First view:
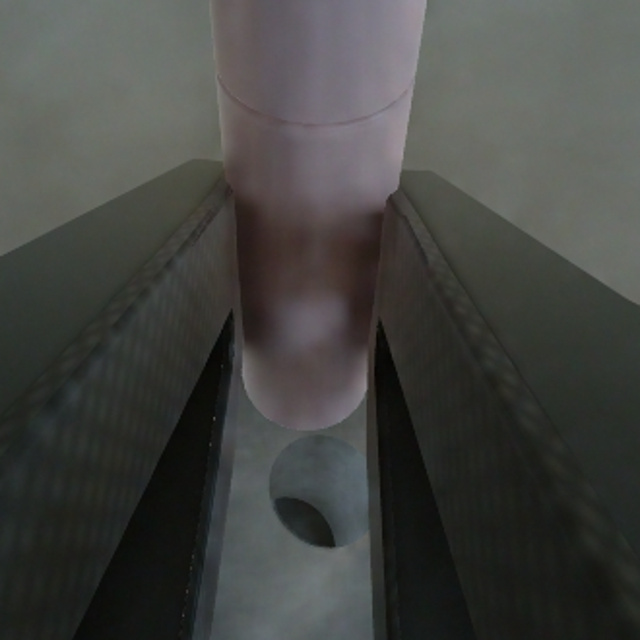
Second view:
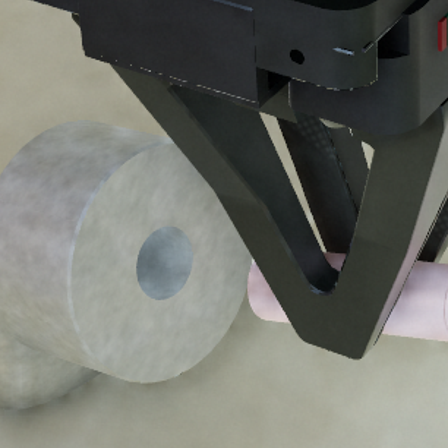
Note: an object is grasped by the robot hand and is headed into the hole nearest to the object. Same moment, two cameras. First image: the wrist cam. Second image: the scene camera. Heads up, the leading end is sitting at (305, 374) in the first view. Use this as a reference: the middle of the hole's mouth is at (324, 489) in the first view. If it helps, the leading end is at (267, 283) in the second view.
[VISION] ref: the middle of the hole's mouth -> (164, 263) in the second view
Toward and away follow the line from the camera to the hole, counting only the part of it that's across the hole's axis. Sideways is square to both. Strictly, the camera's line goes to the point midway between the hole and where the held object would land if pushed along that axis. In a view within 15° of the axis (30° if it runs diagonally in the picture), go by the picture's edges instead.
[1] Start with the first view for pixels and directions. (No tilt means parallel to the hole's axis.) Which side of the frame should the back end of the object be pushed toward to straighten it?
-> Right

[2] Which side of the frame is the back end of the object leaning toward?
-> Left

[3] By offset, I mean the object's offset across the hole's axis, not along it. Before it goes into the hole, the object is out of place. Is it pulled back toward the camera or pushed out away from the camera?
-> Pushed out

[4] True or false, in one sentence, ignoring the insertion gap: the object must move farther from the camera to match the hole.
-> False, it must not move farther from the camera.
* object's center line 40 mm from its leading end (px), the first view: (315, 78)
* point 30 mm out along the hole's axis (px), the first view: (400, 371)
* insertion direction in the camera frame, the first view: [-0.21, 0.62, 0.76]
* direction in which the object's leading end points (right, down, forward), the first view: [-0.01, 0.65, 0.76]
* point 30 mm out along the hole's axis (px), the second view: (276, 294)
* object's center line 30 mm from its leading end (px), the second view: (406, 298)
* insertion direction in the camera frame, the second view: [-0.67, -0.18, 0.72]
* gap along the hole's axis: 19.1 mm
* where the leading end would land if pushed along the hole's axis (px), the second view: (197, 264)
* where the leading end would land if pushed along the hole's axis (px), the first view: (272, 447)

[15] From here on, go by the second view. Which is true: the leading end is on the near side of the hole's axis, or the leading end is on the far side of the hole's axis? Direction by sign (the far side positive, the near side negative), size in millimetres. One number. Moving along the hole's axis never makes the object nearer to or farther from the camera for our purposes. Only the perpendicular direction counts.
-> 8.0

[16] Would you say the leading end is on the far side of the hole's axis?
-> yes
